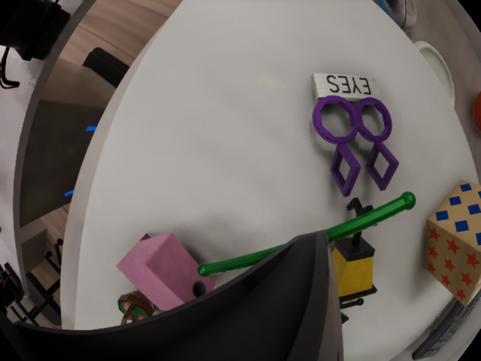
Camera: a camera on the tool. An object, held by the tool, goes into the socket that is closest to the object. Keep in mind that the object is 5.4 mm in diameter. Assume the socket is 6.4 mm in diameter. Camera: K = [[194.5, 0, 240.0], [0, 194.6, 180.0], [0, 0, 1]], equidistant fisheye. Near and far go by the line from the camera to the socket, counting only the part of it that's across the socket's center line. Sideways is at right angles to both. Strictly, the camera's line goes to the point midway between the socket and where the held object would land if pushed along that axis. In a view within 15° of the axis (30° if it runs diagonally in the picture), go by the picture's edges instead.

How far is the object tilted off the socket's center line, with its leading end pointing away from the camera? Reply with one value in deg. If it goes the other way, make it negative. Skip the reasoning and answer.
-4
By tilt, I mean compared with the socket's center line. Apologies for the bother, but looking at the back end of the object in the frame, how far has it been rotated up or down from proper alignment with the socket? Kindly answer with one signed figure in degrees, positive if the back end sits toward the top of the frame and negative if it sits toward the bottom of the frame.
+4°
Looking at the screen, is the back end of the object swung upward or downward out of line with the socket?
upward
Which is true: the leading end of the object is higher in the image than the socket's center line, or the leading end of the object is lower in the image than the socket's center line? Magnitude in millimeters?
7.8 mm higher
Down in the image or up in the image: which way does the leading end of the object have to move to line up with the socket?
Down
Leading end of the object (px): [199, 271]
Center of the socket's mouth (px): [199, 290]
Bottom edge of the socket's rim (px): [200, 297]
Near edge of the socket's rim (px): [193, 290]
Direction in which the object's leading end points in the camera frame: [-0.85, 0.39, 0.37]
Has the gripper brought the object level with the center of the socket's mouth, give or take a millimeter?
No
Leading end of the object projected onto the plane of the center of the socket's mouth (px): [194, 271]
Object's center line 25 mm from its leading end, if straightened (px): [254, 263]
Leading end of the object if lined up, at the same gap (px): [204, 290]
